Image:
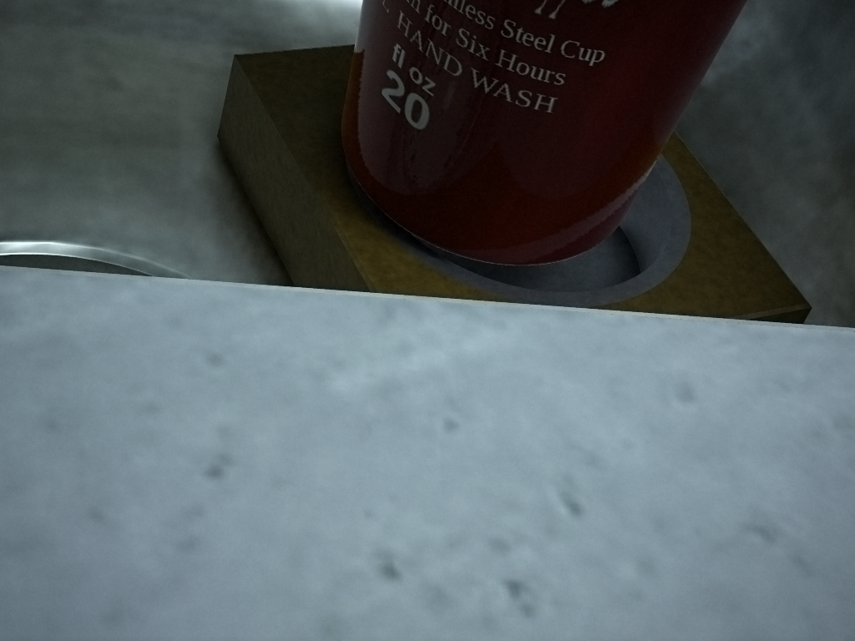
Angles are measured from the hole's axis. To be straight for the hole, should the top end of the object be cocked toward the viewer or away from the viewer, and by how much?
Away from the viewer, 5°

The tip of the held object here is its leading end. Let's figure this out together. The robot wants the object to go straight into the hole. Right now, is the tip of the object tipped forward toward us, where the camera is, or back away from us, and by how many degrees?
Back away from us, 5 degrees.

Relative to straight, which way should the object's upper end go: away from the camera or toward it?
Its upper end should go away from the camera.

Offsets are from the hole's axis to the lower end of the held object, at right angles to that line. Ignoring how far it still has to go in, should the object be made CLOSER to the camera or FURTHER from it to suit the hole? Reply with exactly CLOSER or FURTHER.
FURTHER

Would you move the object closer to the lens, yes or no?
No

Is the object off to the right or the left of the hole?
It's off to the left.
